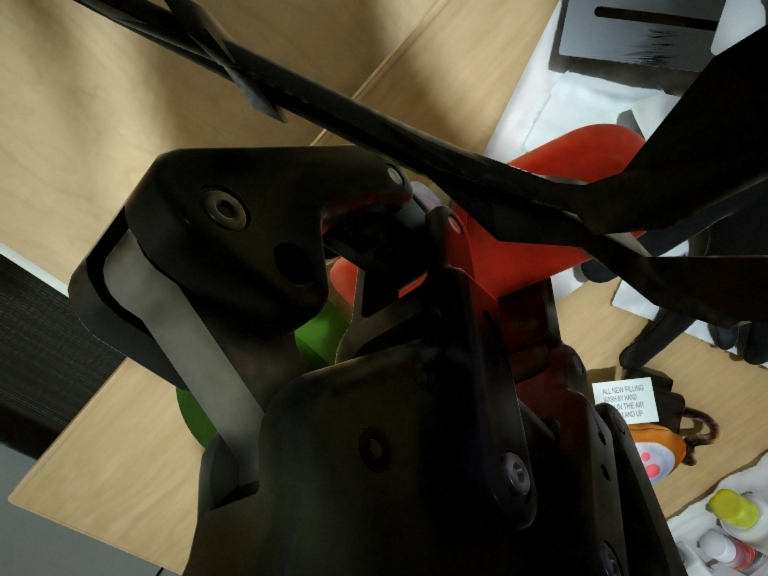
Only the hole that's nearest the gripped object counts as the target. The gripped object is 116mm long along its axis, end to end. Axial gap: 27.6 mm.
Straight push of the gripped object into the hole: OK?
No. Swing the gripped object's rear end 4° away from the camera, pivoting on its leading end. Shift the gripped object 14.2 mm down in the image and 27.4 mm towards the camera. Then guide it straight in.
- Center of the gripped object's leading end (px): (366, 297)
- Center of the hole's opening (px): (296, 365)
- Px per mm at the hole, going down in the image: 2.4
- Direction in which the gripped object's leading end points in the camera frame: [-0.65, 0.30, 0.70]
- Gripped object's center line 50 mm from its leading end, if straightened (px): (458, 252)
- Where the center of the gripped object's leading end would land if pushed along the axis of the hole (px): (328, 316)
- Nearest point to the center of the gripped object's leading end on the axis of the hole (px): (336, 349)
